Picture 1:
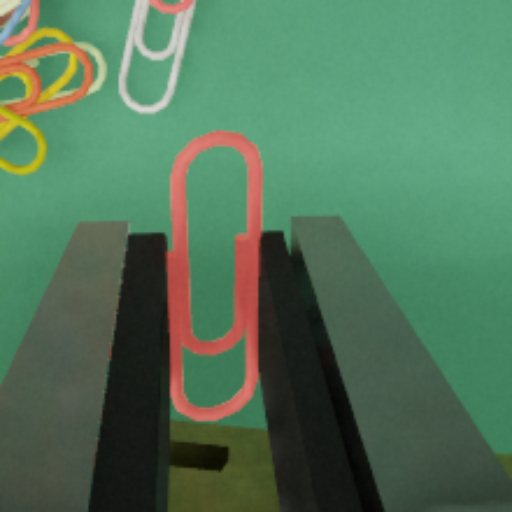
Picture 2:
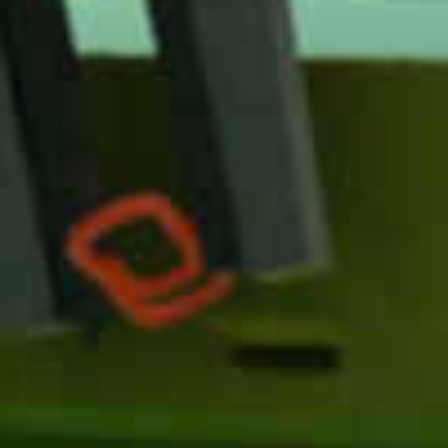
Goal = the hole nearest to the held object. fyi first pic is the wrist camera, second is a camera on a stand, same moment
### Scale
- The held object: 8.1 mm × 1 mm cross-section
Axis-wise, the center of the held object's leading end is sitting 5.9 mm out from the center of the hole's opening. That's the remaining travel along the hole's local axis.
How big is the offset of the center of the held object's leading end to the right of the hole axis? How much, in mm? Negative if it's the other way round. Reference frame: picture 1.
+4.0

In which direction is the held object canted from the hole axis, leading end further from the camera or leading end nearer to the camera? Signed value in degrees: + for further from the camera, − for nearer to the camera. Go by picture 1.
+5.3

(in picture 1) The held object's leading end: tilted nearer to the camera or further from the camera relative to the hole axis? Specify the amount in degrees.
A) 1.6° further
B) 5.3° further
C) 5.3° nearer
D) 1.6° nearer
B

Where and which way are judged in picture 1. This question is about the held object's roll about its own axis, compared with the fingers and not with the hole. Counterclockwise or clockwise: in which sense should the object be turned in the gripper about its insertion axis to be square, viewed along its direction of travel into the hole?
Clockwise

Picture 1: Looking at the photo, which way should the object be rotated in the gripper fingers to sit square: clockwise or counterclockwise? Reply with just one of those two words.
clockwise

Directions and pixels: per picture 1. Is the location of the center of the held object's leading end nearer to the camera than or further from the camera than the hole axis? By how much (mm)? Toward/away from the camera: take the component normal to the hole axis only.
3.0 mm nearer

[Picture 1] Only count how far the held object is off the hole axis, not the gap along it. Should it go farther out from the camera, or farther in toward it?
Farther out from the camera, 3.0 mm.

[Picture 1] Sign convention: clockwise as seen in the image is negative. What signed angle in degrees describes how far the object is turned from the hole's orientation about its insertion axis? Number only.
28.9

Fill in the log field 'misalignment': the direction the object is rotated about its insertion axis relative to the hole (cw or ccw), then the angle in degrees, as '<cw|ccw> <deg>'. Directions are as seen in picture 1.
ccw 28.9
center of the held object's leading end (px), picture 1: [215, 418]
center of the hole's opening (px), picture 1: [172, 453]
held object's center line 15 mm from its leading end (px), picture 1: [213, 276]
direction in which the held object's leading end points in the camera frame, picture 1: [-0.02, 0.85, 0.52]
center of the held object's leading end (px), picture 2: [193, 304]
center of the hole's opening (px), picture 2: [268, 344]
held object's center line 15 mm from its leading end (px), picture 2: [151, 257]
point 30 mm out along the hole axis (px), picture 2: [199, 292]
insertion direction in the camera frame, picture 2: [0.24, 0.22, 0.95]
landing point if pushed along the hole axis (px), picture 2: [206, 314]
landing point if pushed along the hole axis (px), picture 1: [216, 472]
